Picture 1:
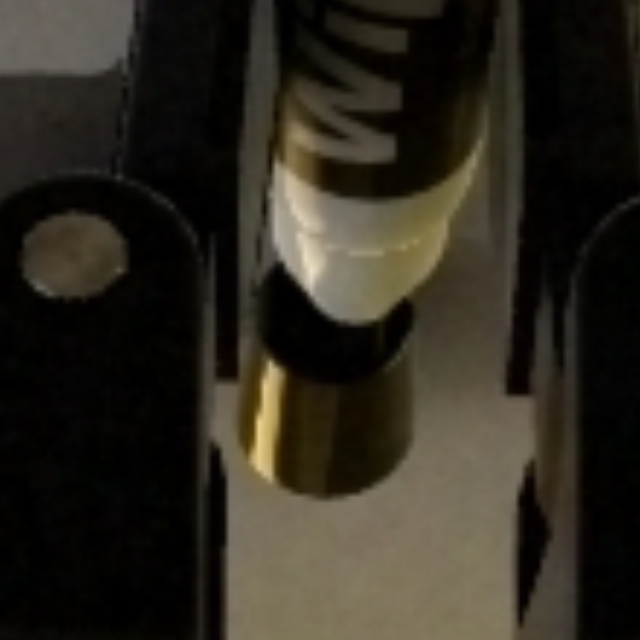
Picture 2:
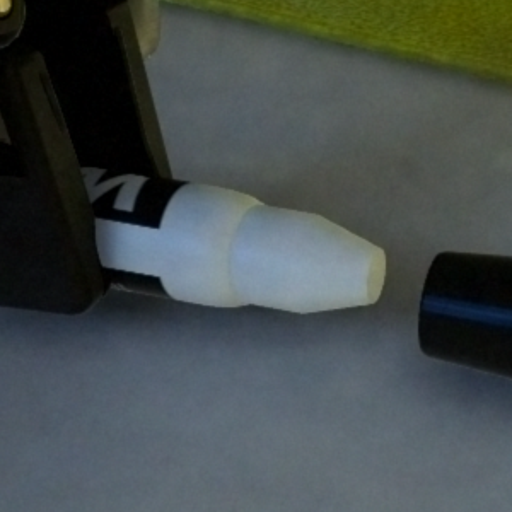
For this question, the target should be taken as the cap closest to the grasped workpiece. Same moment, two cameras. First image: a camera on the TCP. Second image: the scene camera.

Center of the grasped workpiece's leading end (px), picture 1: [354, 282]
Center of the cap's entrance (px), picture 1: [333, 312]
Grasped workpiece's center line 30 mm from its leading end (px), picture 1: [372, 90]
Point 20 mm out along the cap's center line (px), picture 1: [343, 199]
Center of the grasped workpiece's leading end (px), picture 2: [376, 276]
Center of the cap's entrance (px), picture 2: [436, 304]
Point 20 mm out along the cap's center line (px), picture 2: [303, 281]
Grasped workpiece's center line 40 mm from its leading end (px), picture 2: [115, 228]
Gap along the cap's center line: 9.4 mm
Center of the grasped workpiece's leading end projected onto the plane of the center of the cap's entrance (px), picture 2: [439, 286]
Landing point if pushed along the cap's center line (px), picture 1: [349, 331]
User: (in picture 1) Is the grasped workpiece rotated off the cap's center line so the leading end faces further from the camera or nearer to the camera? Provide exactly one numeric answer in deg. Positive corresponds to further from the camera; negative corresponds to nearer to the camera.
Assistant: 1
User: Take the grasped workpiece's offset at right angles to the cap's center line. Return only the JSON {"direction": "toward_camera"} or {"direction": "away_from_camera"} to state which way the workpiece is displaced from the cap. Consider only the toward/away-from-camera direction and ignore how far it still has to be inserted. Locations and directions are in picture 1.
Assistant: {"direction": "toward_camera"}
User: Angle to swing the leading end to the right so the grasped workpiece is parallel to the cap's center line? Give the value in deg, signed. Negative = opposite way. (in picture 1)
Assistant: 0
